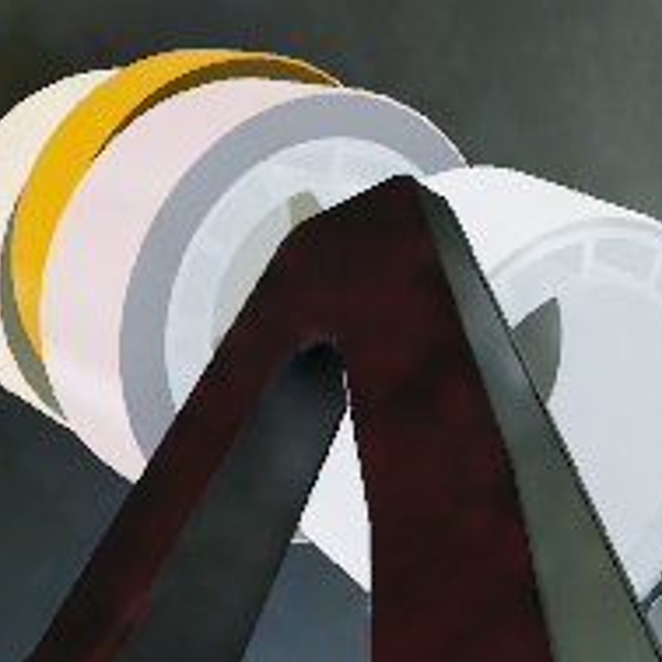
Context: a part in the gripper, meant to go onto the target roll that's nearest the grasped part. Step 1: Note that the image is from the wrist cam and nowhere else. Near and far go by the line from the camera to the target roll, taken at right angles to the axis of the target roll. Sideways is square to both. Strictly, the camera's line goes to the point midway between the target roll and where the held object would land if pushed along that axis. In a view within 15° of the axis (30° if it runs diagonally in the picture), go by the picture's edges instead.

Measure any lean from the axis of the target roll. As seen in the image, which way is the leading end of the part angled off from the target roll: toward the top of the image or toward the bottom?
top

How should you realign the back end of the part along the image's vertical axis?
Tilt it up

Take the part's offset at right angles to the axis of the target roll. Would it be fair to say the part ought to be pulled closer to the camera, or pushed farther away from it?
pulled

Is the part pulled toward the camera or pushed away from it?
pushed

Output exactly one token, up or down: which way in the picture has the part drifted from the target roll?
down
